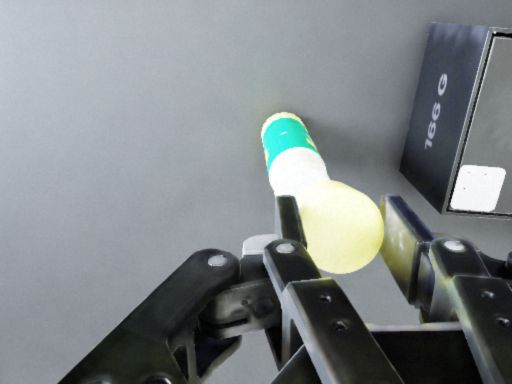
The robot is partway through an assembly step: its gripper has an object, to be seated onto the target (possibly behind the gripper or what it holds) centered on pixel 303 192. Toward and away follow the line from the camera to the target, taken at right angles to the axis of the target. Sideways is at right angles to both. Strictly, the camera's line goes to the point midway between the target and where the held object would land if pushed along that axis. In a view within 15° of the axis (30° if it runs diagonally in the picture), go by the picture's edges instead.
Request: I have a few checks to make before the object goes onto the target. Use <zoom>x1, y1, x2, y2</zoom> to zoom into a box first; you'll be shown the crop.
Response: <zoom>240, 100, 410, 270</zoom>
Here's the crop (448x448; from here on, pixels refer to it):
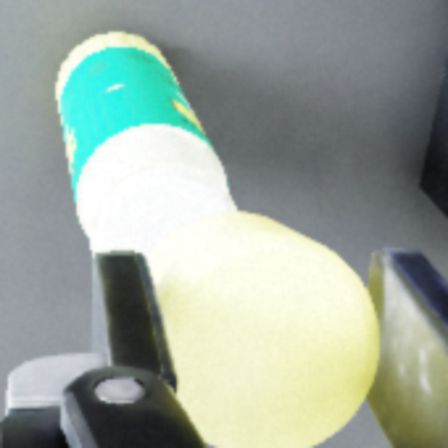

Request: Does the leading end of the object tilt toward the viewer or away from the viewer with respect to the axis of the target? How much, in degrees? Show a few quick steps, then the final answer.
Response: If it were straight, the object would be seen about 27° from end-on
It's seen about 14° from end-on
Its tail end leans 27 - 14 = 13° toward the viewer, so its leading end points away from the viewer
Answer: Away, 13°
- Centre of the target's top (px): [168, 244]
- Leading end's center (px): [230, 310]
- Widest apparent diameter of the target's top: 142 px
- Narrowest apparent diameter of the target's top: 130 px
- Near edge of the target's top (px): [144, 182]
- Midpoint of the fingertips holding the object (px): [251, 312]
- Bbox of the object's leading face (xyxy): [131, 211, 329, 407]
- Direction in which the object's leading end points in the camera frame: [-0.02, -0.11, 0.99]
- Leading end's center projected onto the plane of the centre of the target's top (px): [201, 242]
